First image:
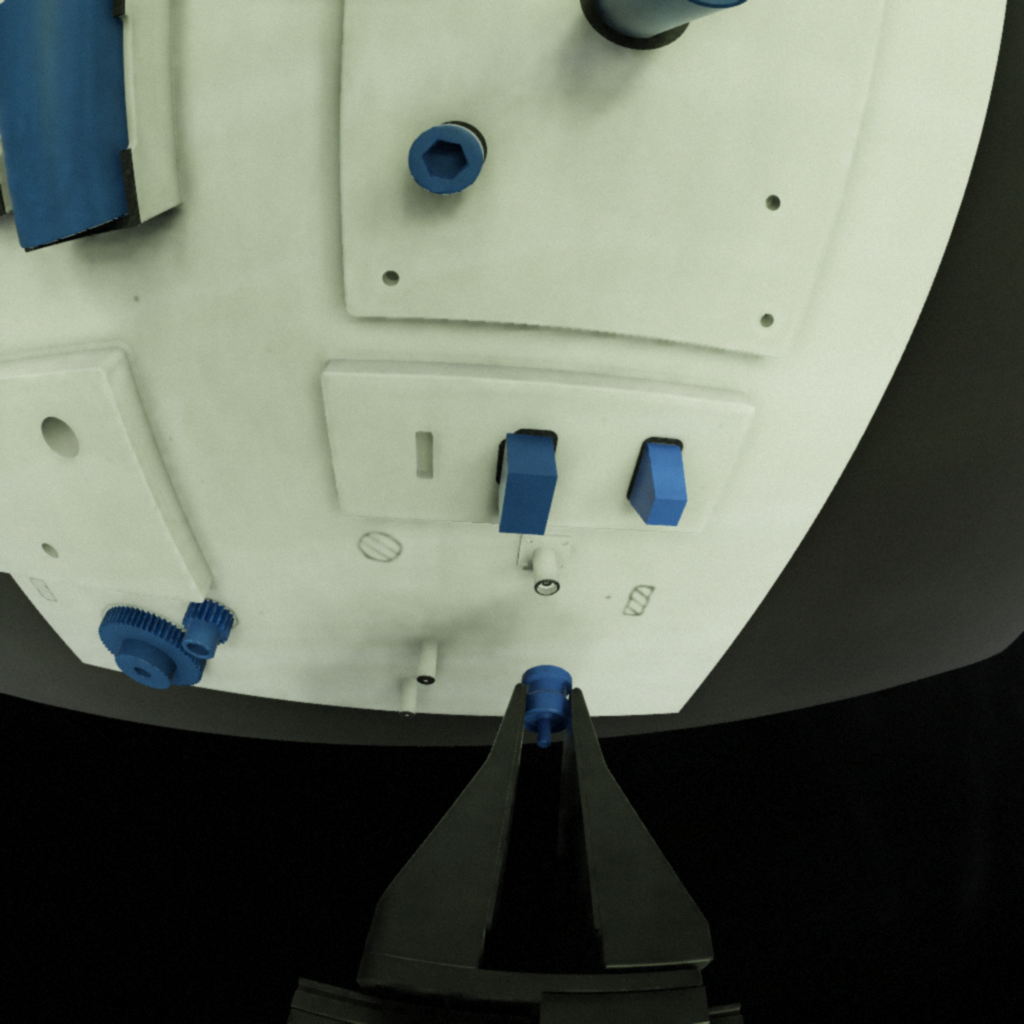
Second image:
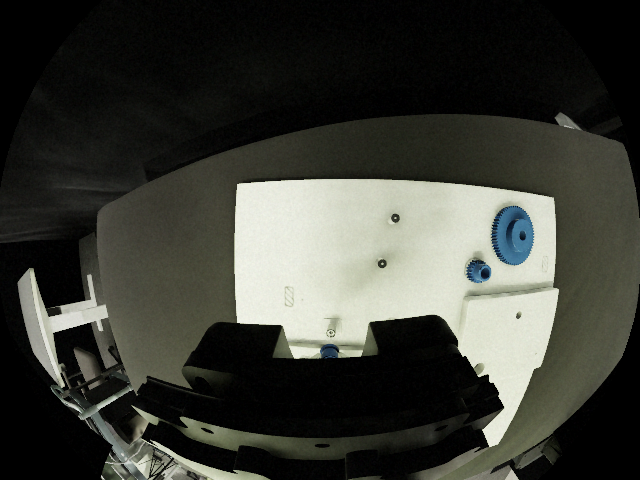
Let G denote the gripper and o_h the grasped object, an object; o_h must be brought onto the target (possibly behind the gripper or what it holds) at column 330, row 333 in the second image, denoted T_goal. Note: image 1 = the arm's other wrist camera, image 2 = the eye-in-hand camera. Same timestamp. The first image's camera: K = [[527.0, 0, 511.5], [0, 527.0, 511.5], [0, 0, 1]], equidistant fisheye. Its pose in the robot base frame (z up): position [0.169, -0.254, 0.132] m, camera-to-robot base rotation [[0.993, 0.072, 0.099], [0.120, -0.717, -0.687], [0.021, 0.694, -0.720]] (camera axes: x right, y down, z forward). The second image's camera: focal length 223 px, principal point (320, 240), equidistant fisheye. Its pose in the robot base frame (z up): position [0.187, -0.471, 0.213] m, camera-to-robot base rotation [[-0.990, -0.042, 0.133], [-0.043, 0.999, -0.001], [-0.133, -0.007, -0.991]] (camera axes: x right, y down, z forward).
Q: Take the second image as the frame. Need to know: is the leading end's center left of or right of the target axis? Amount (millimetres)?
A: right, 2 mm
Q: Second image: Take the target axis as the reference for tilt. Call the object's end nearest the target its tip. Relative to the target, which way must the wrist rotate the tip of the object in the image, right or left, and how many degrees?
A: Right, 8 degrees
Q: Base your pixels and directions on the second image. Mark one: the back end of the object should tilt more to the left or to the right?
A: left
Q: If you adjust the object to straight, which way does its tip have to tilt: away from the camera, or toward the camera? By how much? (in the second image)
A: Away from the camera, 7 degrees
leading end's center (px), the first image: (546, 679)
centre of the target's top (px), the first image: (547, 588)
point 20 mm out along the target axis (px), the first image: (551, 640)
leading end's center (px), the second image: (329, 351)
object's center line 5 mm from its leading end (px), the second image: (329, 354)
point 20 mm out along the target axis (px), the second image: (328, 343)
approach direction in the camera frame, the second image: [0.13, 0.01, 0.99]
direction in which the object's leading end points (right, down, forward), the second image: [0.02, -0.13, 0.99]
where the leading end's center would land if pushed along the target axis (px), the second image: (333, 333)
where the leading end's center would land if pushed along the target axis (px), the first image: (540, 588)
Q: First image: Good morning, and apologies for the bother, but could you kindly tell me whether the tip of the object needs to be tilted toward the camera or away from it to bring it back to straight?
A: Toward
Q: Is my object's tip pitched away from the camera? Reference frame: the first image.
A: Yes.
